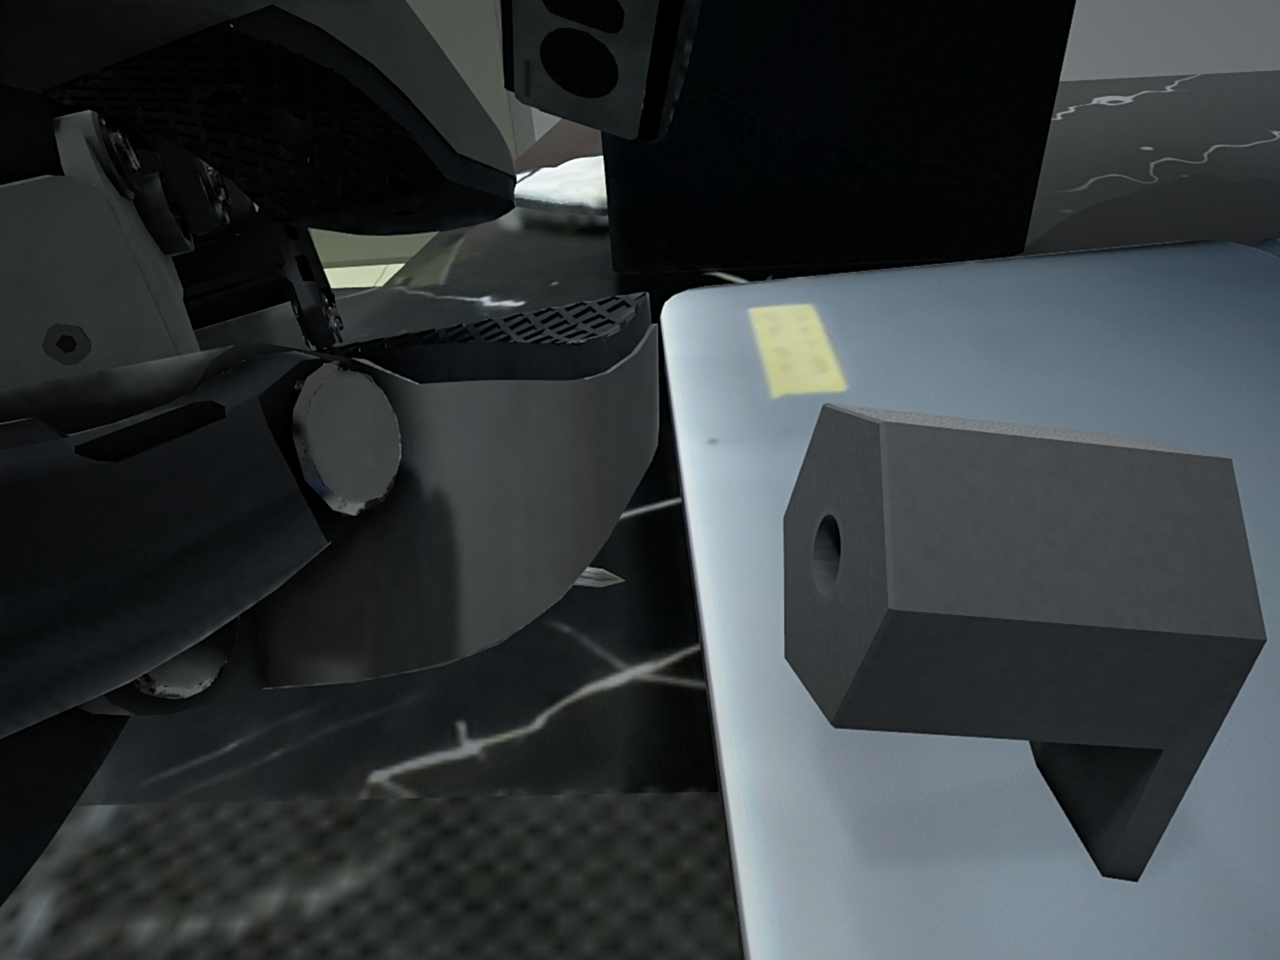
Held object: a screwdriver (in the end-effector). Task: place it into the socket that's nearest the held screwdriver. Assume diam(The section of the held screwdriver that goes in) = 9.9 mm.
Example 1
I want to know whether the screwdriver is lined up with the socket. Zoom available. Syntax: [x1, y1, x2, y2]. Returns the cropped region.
[520, 380, 840, 700]
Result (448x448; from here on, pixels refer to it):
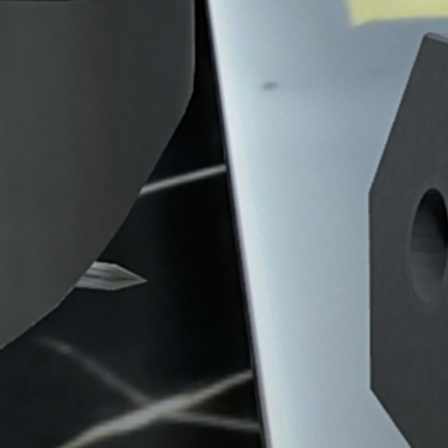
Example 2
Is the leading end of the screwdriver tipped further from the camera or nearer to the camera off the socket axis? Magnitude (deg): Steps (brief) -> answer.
If it were straight, the screwdriver would be seen about 83° from end-on
It's seen about 83° from end-on
Its rear end leans 83 - 83 = 0°
So: 0 deg
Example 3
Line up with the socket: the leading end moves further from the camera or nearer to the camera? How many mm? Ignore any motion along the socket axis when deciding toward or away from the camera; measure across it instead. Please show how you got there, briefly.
Leading end at (147, 281), socket at (428, 244)
Gap along the axis ≈ 26.9 mm
Pushed straight in, it lands at (412, 302)
Its miss has a component of 11.9 px further from the camera
Scale that way ≈ 3.37 px/mm
Offset = 11.9 / 3.37 = 3.5 mm
So: 3.5 mm nearer
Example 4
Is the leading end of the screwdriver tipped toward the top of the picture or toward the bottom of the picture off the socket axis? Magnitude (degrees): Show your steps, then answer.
Leading end at (147, 281)
10 mm back along its center line: (44, 269)
If it were straight, that would be at (44, 272)
The difference has a component of 3.1 px toward the top of the picture
At about 10.43 px/mm, that's 3.1 / 10.43 = 0.3 mm
Its rear end leans asin(0.3 / 10) = 2° that way, so its leading end points toward the bottom of the picture
So: 2 deg down
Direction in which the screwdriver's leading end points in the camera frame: [0.99, 0.12, 0.12]
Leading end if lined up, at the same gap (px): (156, 220)
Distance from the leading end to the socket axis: 6.8 mm
